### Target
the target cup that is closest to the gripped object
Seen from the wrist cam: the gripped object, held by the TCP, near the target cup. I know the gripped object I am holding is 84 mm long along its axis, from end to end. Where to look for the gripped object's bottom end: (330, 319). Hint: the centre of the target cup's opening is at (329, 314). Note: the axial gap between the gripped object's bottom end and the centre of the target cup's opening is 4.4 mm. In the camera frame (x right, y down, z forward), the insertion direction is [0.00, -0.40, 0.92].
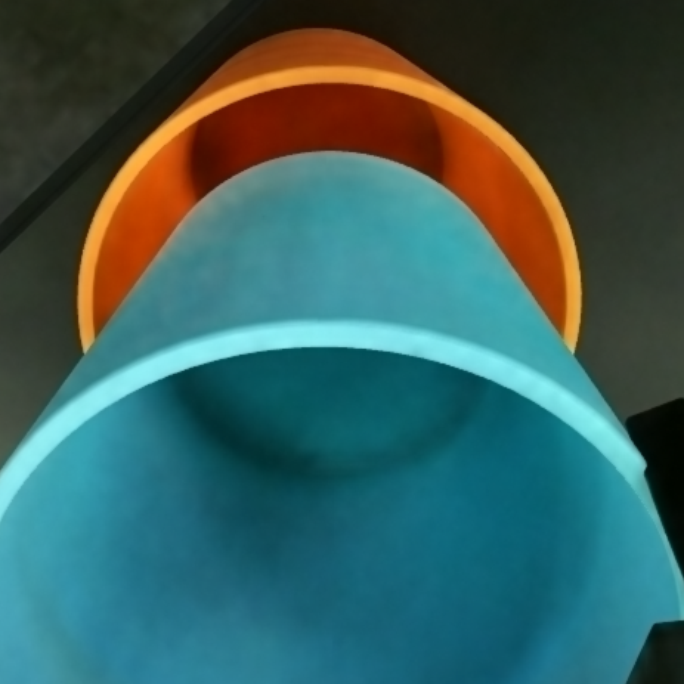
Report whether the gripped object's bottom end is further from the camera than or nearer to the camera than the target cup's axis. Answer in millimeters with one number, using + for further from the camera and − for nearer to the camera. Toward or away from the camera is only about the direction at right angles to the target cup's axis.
-1

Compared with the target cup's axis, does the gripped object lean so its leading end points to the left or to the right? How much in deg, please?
Right, 2°

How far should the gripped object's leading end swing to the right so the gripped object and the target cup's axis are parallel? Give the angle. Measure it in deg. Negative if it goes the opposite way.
-2

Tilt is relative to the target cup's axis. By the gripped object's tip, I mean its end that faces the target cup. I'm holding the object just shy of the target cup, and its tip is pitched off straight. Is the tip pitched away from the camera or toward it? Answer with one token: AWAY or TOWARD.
TOWARD

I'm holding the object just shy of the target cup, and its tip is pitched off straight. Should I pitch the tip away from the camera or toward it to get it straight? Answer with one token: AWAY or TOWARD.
AWAY

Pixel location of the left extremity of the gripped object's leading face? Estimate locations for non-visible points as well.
(151, 330)

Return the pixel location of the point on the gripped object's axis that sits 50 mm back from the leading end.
(327, 492)

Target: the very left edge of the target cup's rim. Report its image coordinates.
(94, 333)

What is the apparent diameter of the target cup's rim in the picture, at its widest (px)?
473 px

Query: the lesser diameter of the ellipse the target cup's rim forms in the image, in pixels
433 px

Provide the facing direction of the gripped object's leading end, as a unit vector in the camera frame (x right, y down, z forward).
[0.04, -0.44, 0.90]

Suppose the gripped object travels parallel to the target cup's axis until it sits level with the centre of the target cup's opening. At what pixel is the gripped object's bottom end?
(329, 308)

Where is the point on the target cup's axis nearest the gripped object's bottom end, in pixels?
(330, 325)
